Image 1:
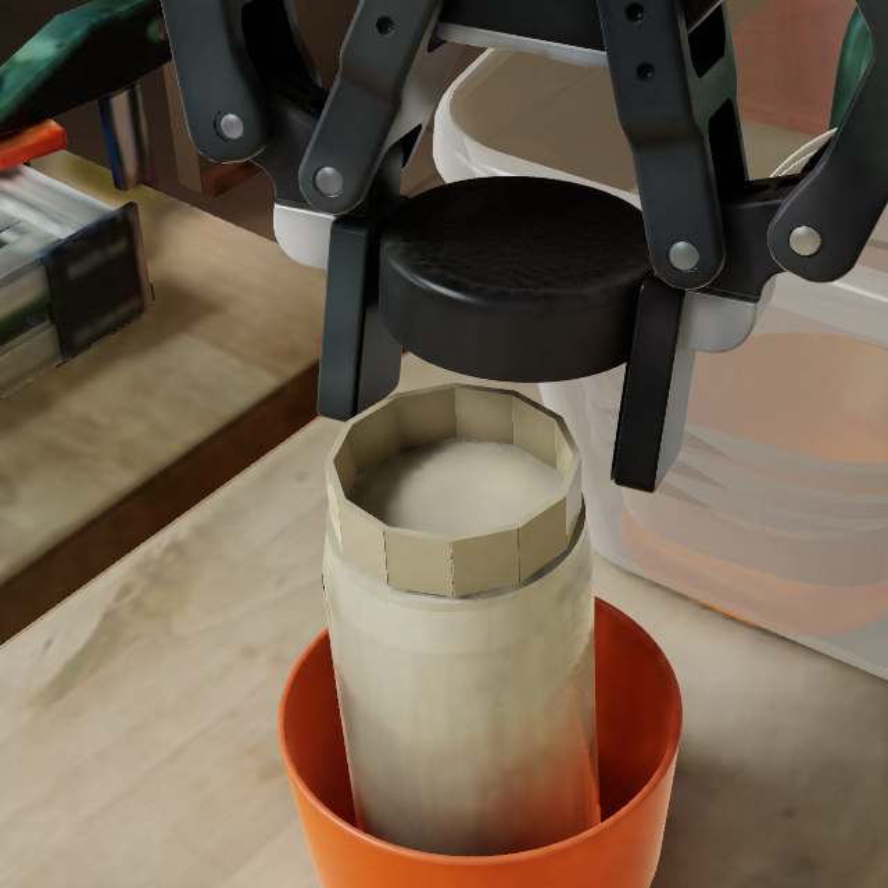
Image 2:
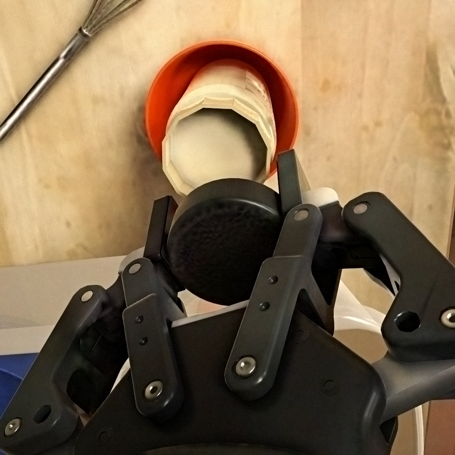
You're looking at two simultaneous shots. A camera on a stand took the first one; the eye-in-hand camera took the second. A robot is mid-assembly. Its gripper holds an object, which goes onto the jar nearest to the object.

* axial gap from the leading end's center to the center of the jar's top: 12.5 mm
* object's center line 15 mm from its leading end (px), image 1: x=524, y=235
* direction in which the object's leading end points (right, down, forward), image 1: [-0.04, 0.85, 0.53]
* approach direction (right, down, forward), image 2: [0.06, -0.45, 0.89]
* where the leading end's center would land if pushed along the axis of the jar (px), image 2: x=236, y=219
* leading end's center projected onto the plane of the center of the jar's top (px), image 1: x=520, y=372
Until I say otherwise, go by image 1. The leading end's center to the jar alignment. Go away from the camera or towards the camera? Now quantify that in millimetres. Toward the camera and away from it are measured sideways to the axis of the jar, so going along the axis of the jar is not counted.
towards, 23.7 mm
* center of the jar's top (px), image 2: x=216, y=159
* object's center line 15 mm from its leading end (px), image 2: x=232, y=257
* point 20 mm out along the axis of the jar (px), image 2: x=211, y=177
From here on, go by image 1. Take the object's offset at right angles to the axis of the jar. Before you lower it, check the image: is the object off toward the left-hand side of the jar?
No
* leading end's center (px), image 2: x=234, y=233
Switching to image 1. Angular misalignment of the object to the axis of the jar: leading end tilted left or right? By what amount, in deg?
left, 5 deg
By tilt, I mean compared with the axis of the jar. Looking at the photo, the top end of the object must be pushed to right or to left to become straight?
left
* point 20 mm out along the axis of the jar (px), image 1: x=447, y=359
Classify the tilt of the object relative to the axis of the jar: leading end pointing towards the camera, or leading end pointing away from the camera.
towards
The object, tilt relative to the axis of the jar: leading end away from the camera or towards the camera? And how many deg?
towards, 5 deg
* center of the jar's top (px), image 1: x=452, y=457
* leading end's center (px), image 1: x=518, y=313
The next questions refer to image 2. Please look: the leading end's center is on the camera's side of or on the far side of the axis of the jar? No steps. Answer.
far side
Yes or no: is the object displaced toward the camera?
No
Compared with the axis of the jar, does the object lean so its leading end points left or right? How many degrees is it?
left, 1 deg
